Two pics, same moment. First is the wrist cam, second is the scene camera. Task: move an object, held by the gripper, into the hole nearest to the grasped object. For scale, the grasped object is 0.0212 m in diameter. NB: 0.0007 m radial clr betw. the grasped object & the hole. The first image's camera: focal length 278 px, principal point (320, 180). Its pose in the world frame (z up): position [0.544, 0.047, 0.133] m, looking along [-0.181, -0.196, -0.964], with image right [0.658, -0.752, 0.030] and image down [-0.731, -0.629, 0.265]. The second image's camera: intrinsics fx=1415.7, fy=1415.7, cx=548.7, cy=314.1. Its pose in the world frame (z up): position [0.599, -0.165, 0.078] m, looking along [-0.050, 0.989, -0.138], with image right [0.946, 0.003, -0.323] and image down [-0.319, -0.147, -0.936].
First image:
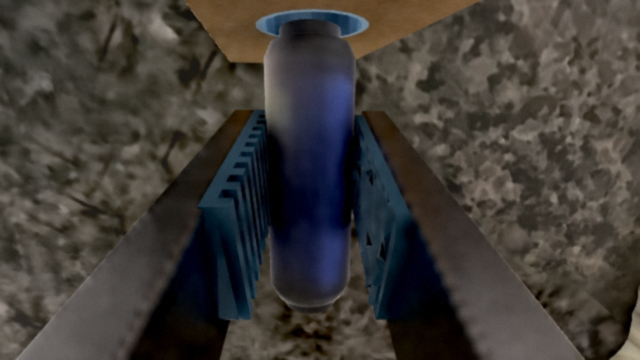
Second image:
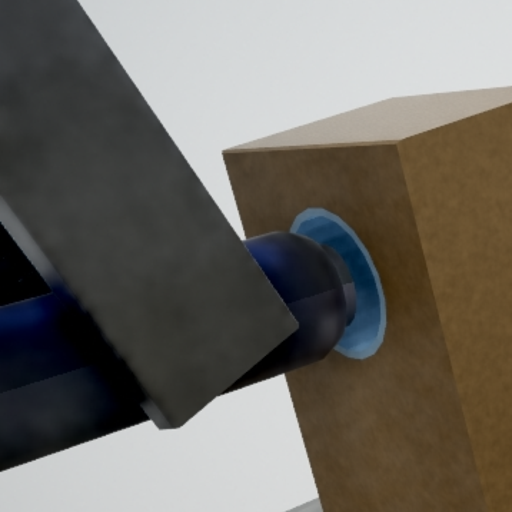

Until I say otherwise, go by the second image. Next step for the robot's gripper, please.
Swing the object's tail end 4.1° toward the bottom of the picture, pivoting on its leading end. Move the object 0.6 mm to the near side. Then slide it straight in.
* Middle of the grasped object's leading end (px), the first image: (310, 30)
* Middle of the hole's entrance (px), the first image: (312, 27)
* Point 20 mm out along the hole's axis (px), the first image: (313, 117)
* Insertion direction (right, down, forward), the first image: [-0.01, -0.96, -0.27]
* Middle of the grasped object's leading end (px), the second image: (331, 286)
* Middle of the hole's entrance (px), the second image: (335, 284)
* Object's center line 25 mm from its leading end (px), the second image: (190, 330)
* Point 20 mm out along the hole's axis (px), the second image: (228, 327)
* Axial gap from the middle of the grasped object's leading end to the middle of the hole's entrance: 0.5 mm
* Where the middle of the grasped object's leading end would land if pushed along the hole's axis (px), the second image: (333, 285)
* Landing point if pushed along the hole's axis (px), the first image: (310, 27)
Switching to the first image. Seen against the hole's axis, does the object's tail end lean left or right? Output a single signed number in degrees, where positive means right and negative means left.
-1.0
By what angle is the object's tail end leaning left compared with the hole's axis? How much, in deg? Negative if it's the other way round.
+1.0
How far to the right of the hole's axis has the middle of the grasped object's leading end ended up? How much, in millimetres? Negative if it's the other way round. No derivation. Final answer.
-0.6
